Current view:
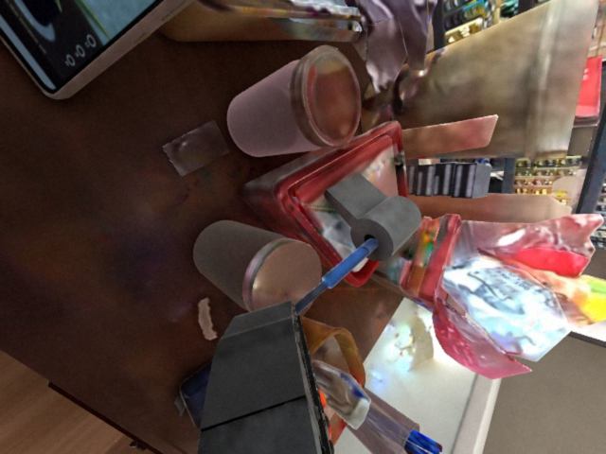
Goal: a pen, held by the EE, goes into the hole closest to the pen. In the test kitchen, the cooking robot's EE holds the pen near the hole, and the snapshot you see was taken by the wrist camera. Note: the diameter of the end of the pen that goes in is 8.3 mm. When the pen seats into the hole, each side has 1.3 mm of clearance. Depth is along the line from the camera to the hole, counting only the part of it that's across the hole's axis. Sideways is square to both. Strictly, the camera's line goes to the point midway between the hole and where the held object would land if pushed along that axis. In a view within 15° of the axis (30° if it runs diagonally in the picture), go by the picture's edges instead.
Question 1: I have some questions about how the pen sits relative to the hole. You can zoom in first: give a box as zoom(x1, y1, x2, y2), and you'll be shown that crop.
zoom(310, 200, 410, 300)
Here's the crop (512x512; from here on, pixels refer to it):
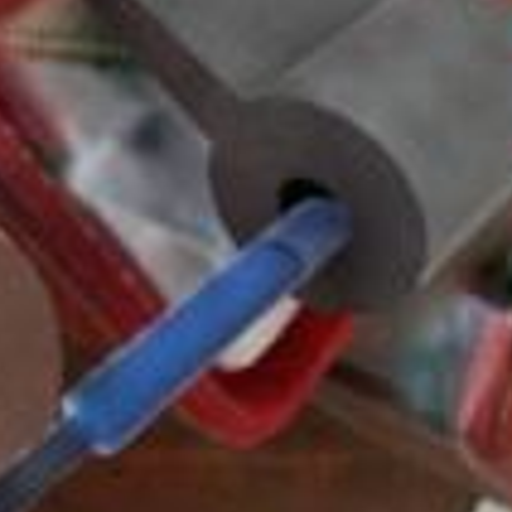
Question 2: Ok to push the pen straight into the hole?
No. Move the pen 2.6 mm toward the top of the picture and 3.1 mm further from the camera. Then push it straight in.
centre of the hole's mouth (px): [310, 209]
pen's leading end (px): [332, 214]
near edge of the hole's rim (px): [330, 191]
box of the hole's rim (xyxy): [278, 177, 343, 242]
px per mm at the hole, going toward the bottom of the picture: 7.0
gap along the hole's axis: 0.4 mm
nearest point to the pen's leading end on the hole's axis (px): [308, 211]
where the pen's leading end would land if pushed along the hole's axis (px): [334, 212]
